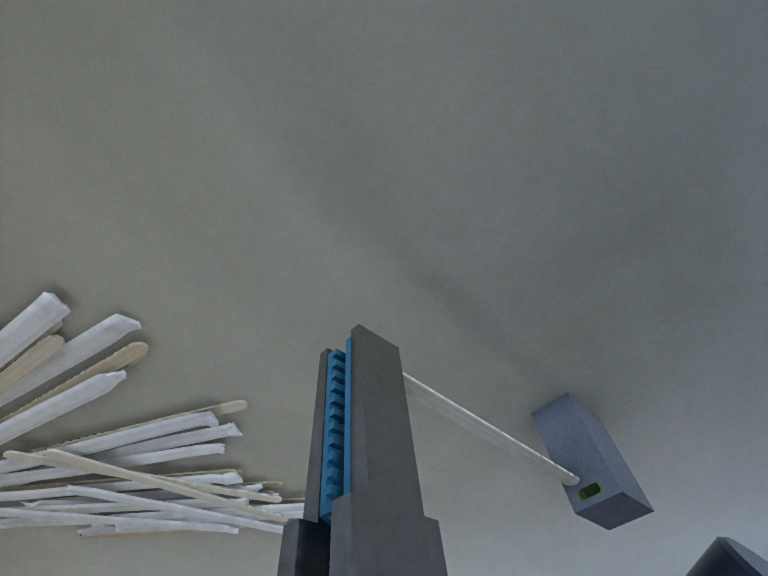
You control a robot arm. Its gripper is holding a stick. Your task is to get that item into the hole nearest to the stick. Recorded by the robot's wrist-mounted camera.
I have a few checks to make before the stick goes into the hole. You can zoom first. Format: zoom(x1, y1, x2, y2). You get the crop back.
zoom(530, 420, 630, 520)
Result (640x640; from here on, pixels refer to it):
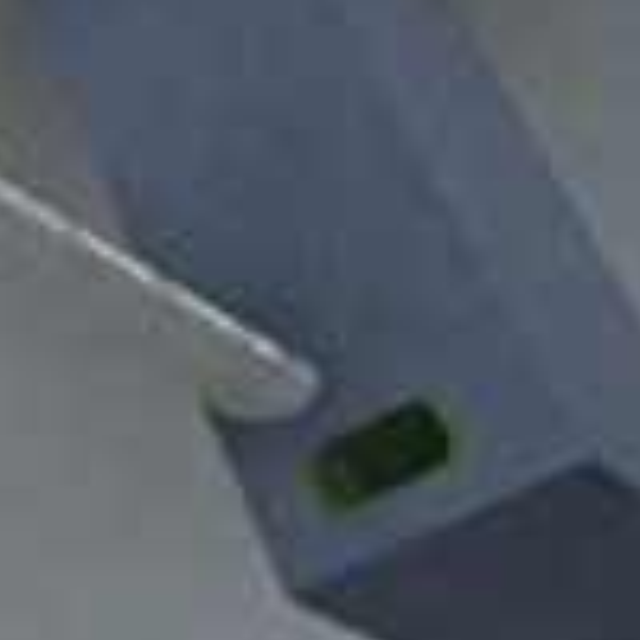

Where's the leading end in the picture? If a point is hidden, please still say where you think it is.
[287, 402]

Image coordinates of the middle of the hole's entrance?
[380, 455]

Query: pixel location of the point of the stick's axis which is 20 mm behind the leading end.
[146, 320]

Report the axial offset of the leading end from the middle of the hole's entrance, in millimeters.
5

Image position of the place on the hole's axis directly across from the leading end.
[350, 438]

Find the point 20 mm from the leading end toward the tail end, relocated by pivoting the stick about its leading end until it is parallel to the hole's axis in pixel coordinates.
[147, 324]

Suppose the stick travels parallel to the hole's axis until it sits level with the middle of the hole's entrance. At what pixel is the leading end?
[317, 419]

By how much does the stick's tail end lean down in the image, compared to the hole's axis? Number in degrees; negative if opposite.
-1

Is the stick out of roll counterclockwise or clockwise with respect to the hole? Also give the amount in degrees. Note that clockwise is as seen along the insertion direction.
4 degrees clockwise

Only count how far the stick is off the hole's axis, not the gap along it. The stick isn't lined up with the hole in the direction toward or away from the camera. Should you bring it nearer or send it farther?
Nearer
